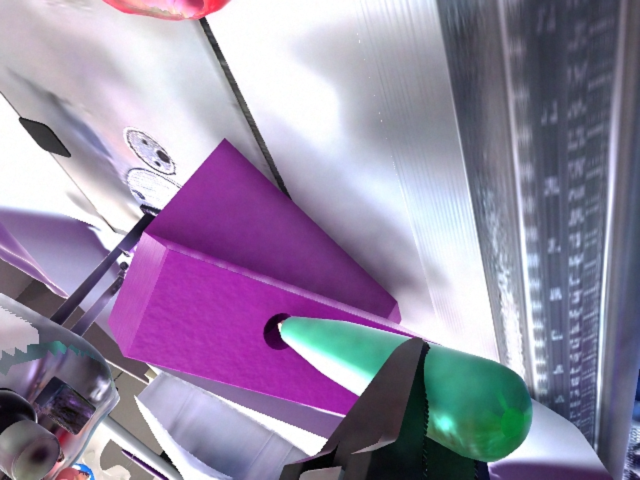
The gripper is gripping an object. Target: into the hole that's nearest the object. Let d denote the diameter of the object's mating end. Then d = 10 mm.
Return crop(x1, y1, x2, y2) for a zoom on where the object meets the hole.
crop(210, 280, 340, 410)
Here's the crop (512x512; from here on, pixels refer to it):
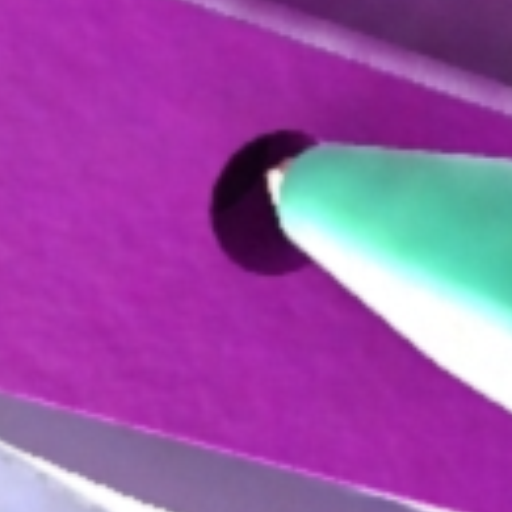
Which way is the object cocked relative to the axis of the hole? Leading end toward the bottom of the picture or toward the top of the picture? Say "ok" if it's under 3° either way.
down
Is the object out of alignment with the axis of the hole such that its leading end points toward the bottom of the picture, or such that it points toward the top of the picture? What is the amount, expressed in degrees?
4° down
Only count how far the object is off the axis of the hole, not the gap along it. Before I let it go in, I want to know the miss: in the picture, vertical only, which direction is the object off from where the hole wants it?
Up
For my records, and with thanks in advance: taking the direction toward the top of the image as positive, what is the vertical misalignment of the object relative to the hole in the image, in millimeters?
+3.0 mm
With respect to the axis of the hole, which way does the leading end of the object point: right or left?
left
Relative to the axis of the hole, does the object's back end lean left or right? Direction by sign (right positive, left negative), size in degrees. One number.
4
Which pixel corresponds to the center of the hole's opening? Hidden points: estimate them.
[280, 203]
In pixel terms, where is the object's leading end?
[273, 175]
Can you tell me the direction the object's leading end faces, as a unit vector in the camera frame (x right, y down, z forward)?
[-0.47, -0.06, 0.88]
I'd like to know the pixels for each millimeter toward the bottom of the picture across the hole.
12.5
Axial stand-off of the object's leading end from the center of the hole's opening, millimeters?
2.3 mm
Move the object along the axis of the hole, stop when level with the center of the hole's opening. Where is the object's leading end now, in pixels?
[263, 168]
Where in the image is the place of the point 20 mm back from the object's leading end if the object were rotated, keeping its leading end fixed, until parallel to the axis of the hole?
[376, 247]
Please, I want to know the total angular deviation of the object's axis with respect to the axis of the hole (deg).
5
